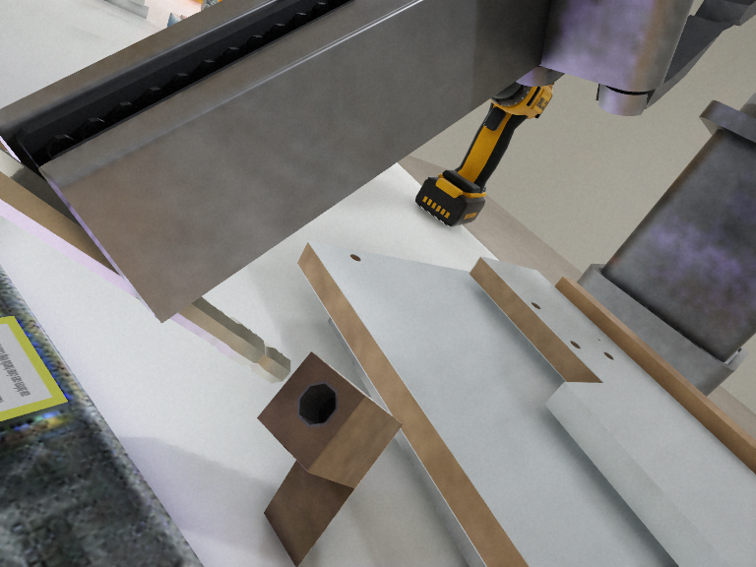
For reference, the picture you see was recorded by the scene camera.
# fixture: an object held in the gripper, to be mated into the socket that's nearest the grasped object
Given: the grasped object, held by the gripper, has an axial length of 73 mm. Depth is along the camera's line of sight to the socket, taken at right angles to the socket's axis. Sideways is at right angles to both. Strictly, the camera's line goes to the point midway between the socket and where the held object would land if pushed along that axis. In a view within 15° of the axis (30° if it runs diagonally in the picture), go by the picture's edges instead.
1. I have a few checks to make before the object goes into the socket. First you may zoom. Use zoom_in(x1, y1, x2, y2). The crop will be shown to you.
zoom_in(120, 220, 370, 470)
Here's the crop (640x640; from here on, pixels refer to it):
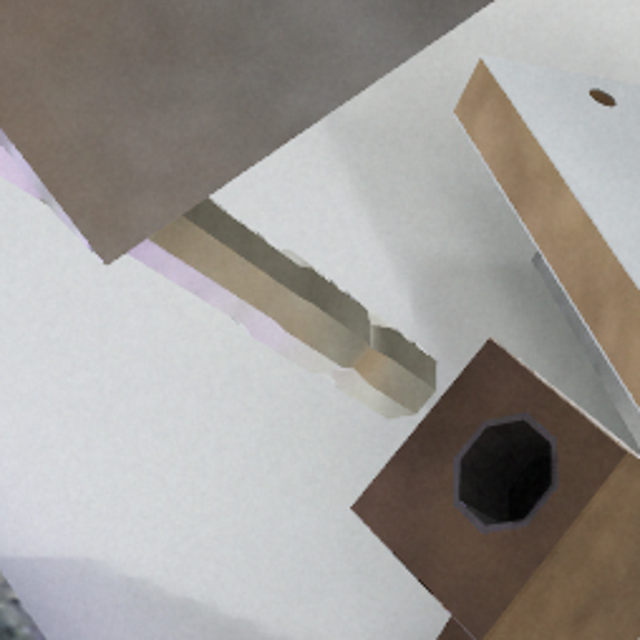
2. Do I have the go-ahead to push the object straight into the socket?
Not yet. Swing the object's tail end 5 degrees further from the camera, pivoting on its leading end. Move the object 2 mm toward the bottom of the picture and 2 mm nearer to the camera. Then slide it straight in.
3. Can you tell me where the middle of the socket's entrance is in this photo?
[504, 471]
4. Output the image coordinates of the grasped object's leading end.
[402, 381]
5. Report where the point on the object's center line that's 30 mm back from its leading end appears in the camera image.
[182, 232]
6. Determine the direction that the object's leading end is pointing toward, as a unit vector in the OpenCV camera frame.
[0.27, 0.45, 0.85]
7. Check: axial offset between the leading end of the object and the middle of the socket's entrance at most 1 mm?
No
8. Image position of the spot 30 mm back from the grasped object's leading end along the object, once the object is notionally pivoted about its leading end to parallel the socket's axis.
[151, 219]
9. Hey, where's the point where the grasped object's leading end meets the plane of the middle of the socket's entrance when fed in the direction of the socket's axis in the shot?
[503, 446]
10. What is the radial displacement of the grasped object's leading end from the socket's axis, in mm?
2 mm
